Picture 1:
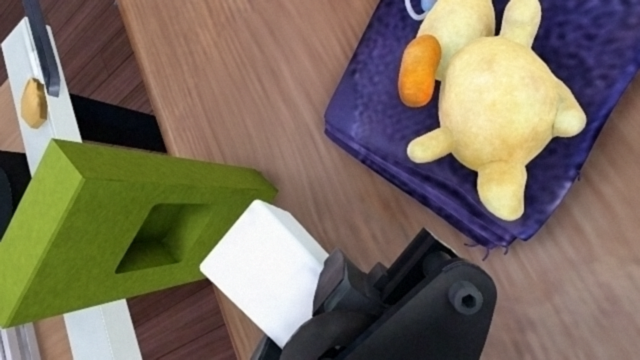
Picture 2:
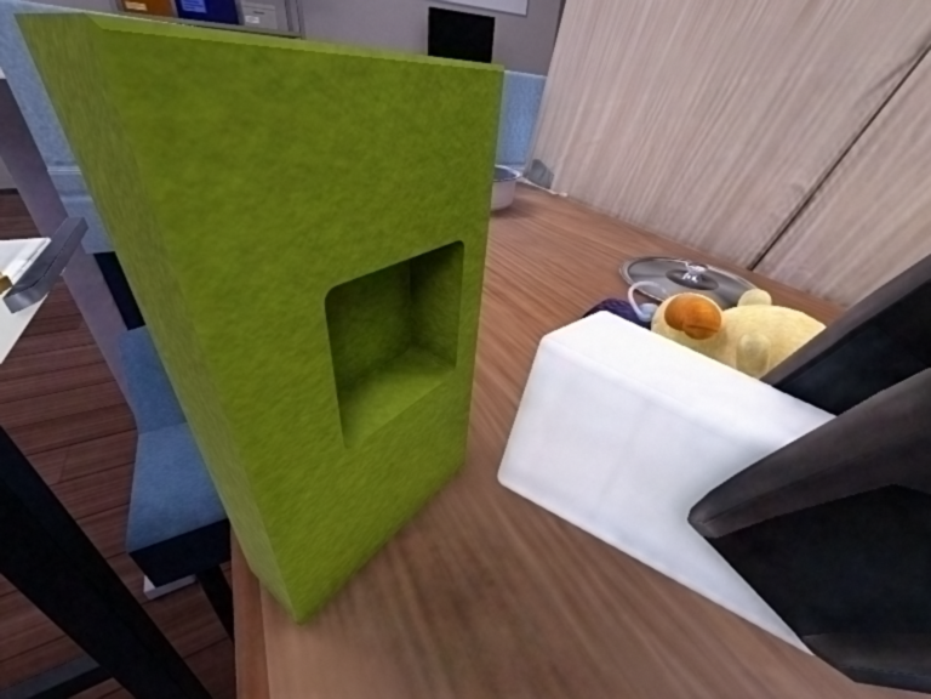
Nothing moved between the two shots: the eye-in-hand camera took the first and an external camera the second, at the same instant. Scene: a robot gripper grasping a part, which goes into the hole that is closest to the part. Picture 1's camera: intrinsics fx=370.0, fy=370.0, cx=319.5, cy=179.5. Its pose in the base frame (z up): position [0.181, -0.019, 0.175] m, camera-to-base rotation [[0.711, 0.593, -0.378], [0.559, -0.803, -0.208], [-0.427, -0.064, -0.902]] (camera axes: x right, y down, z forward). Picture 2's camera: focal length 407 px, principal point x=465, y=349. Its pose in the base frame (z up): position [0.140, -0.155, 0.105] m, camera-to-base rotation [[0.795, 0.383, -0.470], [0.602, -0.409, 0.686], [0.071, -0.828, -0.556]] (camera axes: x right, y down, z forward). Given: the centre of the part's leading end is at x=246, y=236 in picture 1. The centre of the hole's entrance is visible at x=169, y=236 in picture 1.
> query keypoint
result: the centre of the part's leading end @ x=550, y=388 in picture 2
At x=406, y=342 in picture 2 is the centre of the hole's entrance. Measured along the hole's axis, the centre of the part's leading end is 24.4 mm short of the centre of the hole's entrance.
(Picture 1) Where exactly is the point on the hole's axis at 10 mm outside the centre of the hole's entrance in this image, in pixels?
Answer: x=183, y=252

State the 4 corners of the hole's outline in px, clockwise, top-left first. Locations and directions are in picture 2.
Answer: x=322, y=290, x=465, y=237, x=455, y=372, x=345, y=453

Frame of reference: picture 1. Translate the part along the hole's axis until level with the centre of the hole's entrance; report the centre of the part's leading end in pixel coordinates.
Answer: x=210, y=199

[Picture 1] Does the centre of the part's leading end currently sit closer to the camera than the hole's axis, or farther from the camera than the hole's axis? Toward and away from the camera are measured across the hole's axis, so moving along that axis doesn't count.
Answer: Closer

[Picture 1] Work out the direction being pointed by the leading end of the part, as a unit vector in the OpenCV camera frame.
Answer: [-0.71, -0.60, 0.36]

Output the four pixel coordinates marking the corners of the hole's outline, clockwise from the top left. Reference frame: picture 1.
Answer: x=154, y=203, x=219, y=203, x=181, y=262, x=112, y=274

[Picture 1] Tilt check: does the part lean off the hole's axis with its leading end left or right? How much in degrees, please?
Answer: 0°

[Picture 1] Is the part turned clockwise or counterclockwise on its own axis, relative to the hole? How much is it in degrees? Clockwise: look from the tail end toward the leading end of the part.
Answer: 13° clockwise

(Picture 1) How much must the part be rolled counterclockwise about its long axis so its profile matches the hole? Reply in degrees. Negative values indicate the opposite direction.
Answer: 13

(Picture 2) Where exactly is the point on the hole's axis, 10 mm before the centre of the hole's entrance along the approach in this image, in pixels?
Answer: x=445, y=362

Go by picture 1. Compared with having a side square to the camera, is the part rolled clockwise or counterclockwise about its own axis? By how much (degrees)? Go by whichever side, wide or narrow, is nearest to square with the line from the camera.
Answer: 15° counterclockwise

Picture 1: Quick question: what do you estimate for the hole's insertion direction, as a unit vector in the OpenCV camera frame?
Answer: [-0.71, -0.59, 0.38]

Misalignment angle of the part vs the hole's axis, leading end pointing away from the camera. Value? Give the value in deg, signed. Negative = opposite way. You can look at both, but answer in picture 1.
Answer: -1

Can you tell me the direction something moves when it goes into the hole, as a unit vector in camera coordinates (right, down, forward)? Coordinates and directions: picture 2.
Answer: [-0.80, -0.38, 0.47]

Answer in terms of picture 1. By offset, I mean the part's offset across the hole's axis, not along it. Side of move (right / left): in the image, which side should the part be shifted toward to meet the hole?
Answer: Left

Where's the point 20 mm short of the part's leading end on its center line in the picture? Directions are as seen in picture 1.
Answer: x=279, y=269

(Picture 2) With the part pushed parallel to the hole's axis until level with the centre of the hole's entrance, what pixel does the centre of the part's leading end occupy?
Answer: x=462, y=346

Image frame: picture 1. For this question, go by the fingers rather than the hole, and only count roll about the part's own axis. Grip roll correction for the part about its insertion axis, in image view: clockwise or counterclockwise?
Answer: counterclockwise

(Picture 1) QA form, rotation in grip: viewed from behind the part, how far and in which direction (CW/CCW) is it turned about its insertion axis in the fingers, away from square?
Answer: 7° CW

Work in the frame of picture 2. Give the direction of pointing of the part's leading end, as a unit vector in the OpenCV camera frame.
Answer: [-0.79, -0.40, 0.47]

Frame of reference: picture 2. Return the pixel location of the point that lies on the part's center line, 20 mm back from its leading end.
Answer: x=639, y=433
